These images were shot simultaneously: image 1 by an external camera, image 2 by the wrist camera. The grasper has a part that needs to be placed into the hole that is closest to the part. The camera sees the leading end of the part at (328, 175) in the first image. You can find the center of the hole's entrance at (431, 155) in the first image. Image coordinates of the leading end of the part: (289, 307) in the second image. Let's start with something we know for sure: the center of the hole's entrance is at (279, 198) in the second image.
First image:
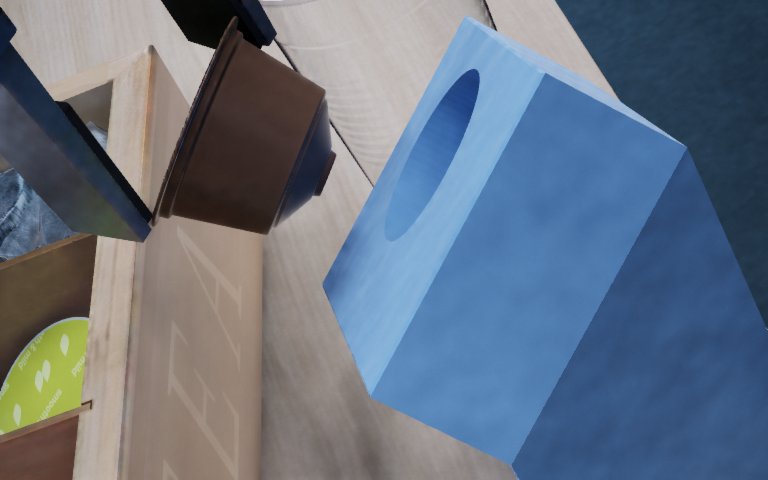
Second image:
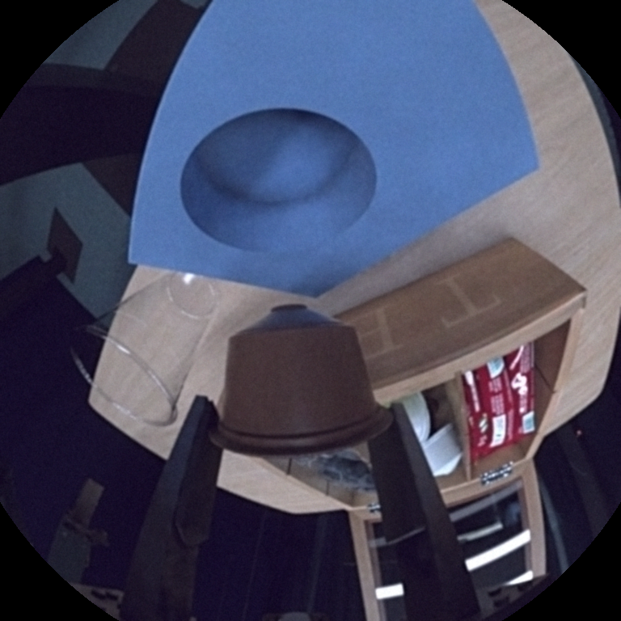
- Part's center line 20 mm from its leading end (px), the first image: (251, 144)
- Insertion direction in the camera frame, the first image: [0.87, 0.44, 0.21]
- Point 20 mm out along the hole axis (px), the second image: (285, 274)
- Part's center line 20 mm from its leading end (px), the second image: (295, 373)
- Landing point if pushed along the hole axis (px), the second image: (285, 266)
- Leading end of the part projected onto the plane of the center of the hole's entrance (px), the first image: (381, 202)
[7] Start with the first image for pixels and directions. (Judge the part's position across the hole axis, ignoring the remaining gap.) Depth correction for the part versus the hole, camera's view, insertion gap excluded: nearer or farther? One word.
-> nearer
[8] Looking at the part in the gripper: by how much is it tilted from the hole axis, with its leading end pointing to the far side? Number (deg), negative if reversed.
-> -10
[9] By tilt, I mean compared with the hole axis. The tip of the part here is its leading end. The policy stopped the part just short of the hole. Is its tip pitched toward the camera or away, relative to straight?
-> Its tip is pitched toward the camera.
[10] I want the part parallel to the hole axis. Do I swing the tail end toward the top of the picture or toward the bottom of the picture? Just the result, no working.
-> Up
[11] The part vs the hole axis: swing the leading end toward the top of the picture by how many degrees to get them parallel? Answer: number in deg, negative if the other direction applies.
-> -5
